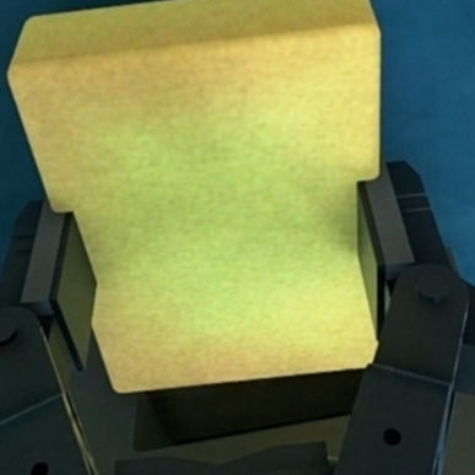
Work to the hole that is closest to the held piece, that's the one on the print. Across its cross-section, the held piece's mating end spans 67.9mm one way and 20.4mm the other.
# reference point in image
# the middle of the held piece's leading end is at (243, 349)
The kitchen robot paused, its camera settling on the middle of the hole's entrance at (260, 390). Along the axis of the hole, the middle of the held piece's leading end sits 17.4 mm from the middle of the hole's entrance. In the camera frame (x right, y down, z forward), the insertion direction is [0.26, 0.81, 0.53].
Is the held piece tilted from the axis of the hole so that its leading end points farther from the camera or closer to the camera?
farther
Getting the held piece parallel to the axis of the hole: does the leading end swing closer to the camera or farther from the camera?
closer
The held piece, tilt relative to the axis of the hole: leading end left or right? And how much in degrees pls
6° left
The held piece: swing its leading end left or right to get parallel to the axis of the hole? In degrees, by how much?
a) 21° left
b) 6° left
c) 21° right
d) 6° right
d
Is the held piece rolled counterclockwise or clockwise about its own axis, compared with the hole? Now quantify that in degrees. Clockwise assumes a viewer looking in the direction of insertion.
0°
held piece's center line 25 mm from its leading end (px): (231, 287)
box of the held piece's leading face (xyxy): [114, 304, 378, 396]
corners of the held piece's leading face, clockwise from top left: (121, 331), (365, 304), (378, 369), (114, 396)
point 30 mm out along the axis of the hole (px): (231, 316)
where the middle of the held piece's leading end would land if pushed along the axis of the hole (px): (260, 390)
